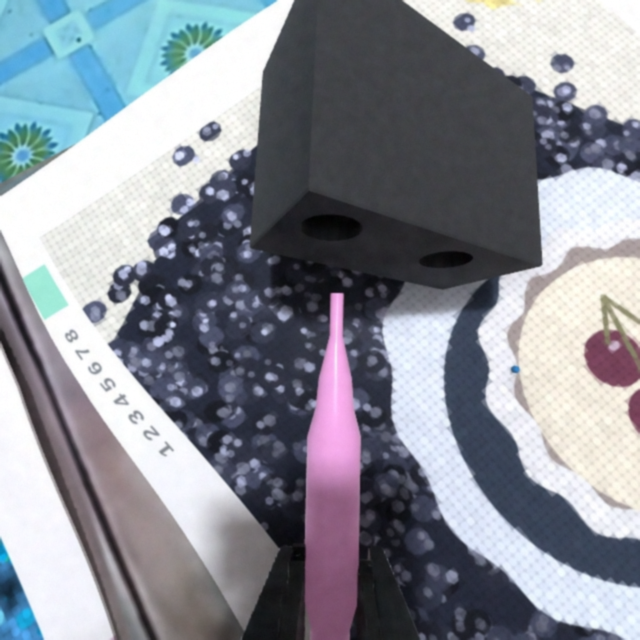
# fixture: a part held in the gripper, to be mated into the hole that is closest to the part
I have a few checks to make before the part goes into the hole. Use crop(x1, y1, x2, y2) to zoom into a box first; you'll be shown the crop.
crop(150, 160, 520, 530)
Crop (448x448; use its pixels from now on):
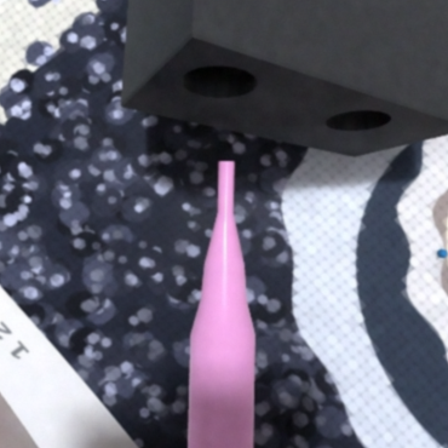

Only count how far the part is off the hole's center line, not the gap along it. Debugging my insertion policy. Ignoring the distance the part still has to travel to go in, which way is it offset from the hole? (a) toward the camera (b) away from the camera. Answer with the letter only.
b

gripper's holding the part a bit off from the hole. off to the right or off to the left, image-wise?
to the right

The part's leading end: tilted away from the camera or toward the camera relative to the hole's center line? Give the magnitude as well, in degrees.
Toward, 6°

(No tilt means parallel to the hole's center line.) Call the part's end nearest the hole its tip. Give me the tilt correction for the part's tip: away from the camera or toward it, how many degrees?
Away from the camera, 6°
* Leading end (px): [226, 162]
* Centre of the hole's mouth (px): [219, 83]
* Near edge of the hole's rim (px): [219, 65]
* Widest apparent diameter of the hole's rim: 76 px
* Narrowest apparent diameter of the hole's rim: 32 px
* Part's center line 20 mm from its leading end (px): [224, 276]
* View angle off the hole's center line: 66°
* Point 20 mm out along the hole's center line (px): [215, 196]
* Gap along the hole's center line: 0.013 m
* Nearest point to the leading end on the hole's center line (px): [216, 157]
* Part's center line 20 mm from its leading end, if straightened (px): [222, 277]
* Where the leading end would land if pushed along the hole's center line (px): [228, 90]
